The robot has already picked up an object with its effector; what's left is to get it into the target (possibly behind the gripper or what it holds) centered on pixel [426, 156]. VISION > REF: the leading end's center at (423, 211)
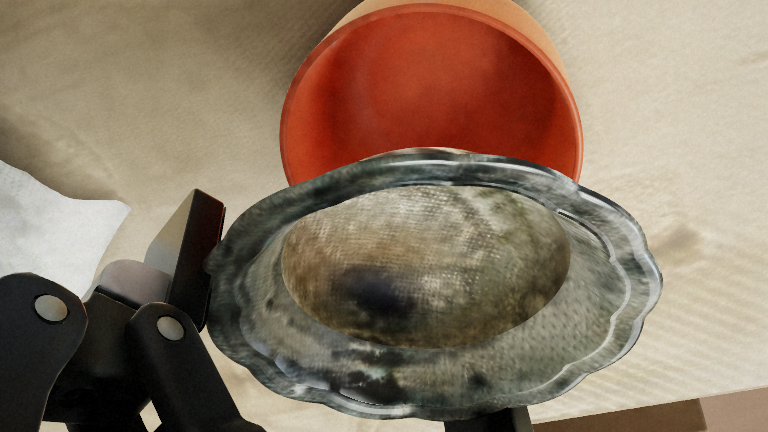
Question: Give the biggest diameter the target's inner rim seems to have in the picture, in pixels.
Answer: 291
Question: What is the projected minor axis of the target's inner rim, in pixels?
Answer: 260
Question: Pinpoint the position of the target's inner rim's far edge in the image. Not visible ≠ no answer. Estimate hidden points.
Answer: (401, 272)
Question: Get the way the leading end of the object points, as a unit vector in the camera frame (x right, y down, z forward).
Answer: [0.00, -0.74, 0.67]
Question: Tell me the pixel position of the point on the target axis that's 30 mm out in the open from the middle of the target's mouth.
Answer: (412, 217)
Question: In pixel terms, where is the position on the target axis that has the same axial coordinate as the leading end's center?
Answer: (417, 195)
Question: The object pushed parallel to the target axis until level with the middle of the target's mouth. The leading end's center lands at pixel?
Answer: (432, 171)
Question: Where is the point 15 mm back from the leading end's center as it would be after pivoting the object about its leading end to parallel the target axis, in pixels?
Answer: (416, 247)
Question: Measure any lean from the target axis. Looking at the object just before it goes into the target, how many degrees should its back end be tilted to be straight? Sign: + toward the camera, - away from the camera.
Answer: +16°
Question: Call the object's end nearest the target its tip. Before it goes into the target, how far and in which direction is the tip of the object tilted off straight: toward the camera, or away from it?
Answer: 16° toward the camera
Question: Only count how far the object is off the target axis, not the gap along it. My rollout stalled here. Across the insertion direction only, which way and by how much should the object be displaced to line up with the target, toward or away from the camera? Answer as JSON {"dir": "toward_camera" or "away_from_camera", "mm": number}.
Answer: {"dir": "toward_camera", "mm": 3.8}
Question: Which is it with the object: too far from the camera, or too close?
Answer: Too far from the camera, 3.8 mm.
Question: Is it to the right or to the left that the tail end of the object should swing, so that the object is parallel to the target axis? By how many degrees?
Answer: 11° left
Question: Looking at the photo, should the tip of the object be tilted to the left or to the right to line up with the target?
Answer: To the right.
